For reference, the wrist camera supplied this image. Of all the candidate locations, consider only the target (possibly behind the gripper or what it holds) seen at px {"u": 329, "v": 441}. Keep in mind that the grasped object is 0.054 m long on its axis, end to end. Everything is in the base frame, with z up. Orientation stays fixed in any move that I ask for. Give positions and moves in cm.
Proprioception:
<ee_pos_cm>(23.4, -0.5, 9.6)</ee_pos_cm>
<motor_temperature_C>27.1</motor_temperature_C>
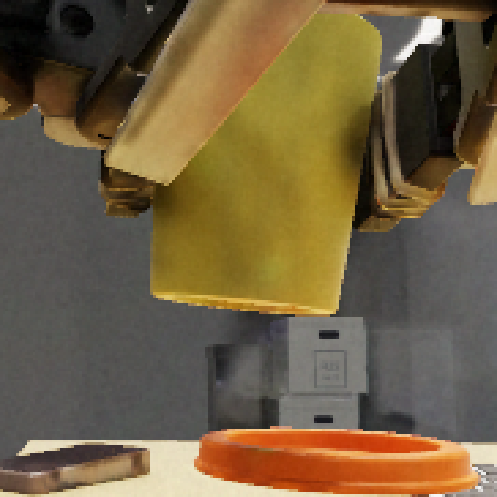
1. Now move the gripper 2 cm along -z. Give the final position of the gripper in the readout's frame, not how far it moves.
(23.4, -0.5, 7.6)
